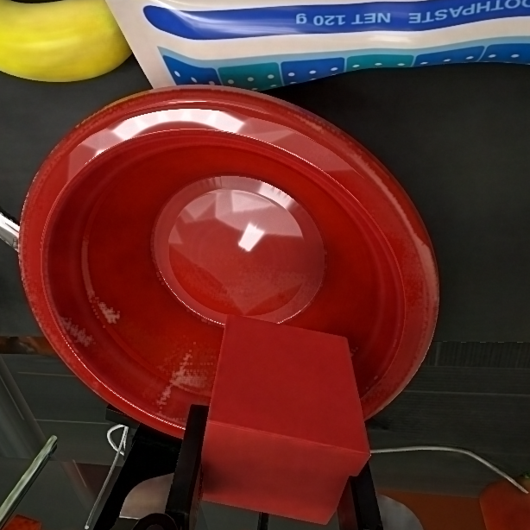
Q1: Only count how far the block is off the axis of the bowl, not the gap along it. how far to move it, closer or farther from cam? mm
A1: closer, 9.4 mm
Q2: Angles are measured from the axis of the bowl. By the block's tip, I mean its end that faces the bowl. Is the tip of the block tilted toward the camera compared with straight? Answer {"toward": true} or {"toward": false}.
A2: {"toward": true}
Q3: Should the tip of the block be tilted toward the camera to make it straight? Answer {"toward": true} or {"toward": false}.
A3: {"toward": false}
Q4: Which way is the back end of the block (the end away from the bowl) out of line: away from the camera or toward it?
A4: Away from the camera
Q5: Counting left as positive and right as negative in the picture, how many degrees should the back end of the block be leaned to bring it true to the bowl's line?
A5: 6°
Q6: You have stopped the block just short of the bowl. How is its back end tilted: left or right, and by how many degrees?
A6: Right, 6°
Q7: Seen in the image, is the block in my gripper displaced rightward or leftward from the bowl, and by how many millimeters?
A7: Rightward, 30.9 mm
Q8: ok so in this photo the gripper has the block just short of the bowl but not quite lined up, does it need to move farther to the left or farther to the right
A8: farther to the left
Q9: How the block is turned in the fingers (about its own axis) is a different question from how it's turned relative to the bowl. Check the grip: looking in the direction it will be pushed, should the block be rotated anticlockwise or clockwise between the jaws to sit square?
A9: It should be rotated anticlockwise between the jaws.
